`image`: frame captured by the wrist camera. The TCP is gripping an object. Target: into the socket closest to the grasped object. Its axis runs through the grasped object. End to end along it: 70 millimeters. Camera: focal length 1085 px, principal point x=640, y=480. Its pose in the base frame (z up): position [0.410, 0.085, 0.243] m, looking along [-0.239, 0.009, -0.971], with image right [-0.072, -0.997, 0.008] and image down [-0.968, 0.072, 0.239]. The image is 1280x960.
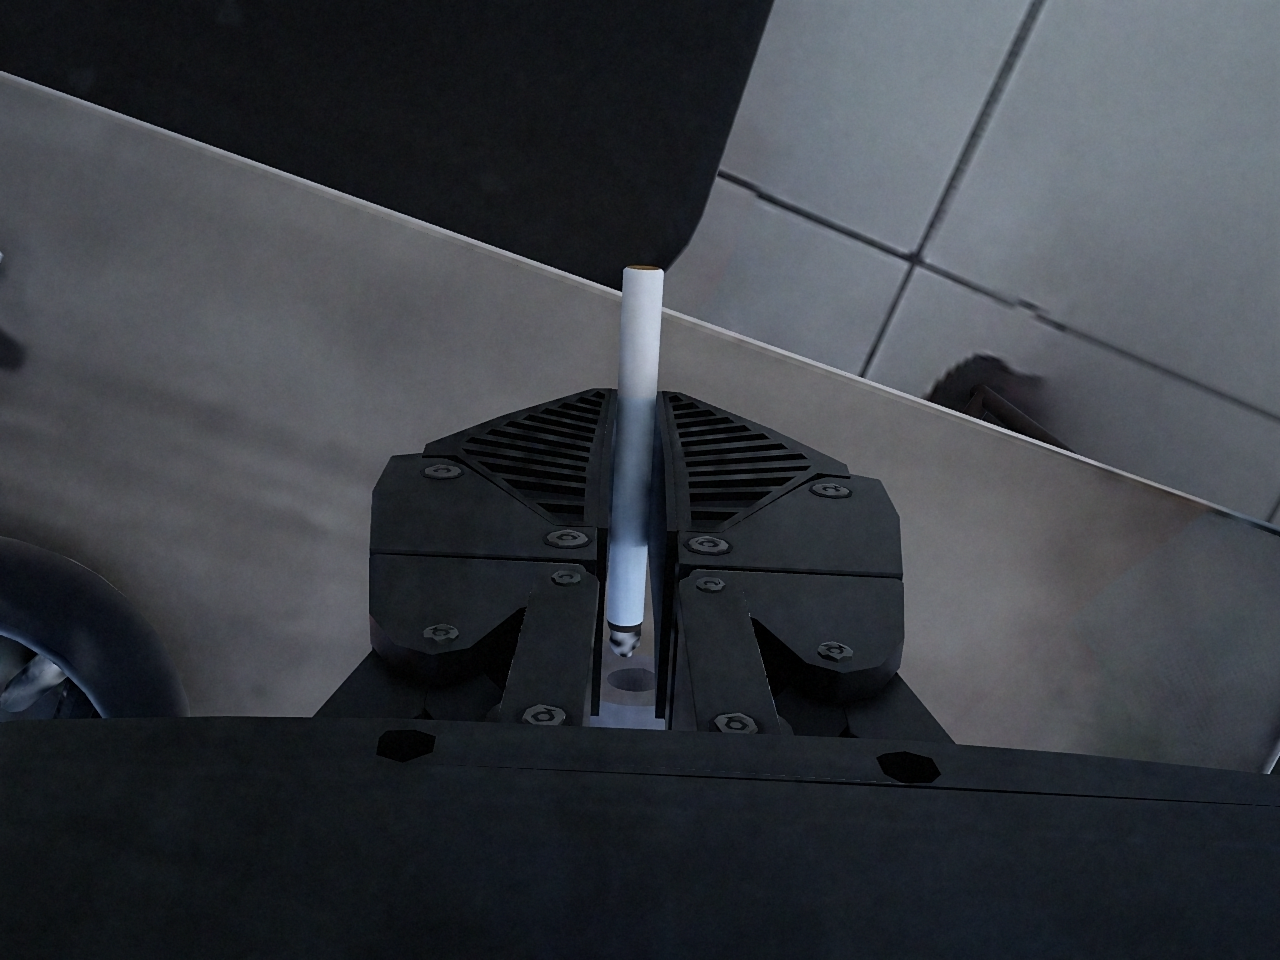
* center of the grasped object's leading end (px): x=622, y=654
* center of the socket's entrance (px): x=634, y=679
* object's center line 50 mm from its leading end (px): x=637, y=387
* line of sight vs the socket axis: 66 deg
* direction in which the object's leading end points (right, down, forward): [-0.05, 0.95, 0.31]
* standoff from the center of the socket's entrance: 0.7 cm
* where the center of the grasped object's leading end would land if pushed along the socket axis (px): x=621, y=688
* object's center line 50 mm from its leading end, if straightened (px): x=636, y=383

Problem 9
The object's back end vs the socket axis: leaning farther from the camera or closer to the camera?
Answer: closer

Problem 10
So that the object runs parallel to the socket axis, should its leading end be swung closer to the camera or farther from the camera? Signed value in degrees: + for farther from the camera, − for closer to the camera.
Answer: -4

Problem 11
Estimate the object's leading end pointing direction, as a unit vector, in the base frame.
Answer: [-0.99, 0.12, -0.07]

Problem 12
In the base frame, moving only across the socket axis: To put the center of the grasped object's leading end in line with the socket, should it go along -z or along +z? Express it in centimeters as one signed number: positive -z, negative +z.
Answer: 0.4

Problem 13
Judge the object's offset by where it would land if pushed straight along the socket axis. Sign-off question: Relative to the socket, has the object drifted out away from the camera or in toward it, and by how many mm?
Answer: In toward the camera, 4 mm

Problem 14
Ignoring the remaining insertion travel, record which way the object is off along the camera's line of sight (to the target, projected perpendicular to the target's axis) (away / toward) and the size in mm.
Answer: Toward, 4 mm

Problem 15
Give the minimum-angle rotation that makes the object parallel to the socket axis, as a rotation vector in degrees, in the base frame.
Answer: [1, 4, 0]

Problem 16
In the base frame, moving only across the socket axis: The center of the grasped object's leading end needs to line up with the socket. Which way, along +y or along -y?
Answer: -y

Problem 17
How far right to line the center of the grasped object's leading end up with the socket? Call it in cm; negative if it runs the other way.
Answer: 0.2

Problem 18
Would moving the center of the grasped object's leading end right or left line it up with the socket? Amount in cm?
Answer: right, 0.2 cm

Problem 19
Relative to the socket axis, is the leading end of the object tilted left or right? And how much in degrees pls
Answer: 0 deg
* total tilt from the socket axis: 4 deg
